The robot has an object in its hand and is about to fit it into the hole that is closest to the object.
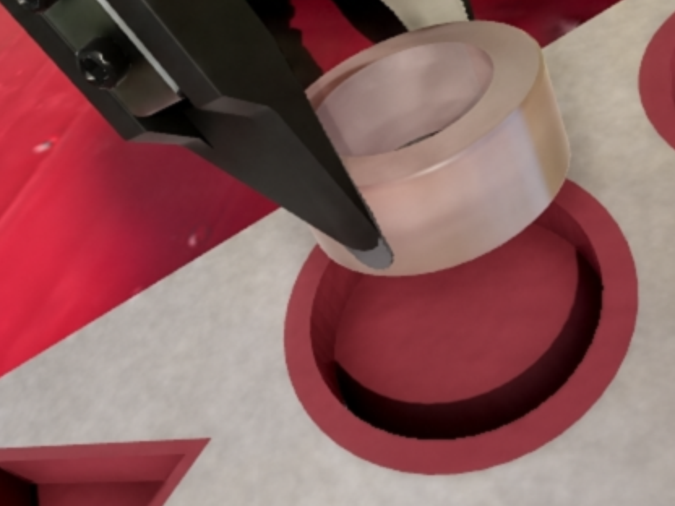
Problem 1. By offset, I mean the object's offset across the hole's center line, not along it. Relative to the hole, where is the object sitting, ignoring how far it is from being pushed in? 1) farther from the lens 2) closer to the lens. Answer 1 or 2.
1
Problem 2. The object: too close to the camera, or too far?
Too far
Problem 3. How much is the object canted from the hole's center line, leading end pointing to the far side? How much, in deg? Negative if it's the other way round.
-11
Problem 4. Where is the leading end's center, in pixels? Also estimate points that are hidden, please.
(435, 180)
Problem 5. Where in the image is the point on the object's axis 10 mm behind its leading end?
(414, 131)
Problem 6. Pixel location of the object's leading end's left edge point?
(315, 235)
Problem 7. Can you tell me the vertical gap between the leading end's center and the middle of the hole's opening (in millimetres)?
5
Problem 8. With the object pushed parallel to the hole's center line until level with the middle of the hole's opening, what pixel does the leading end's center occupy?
(444, 199)
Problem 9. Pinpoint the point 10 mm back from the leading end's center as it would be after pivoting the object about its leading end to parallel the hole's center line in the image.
(416, 138)
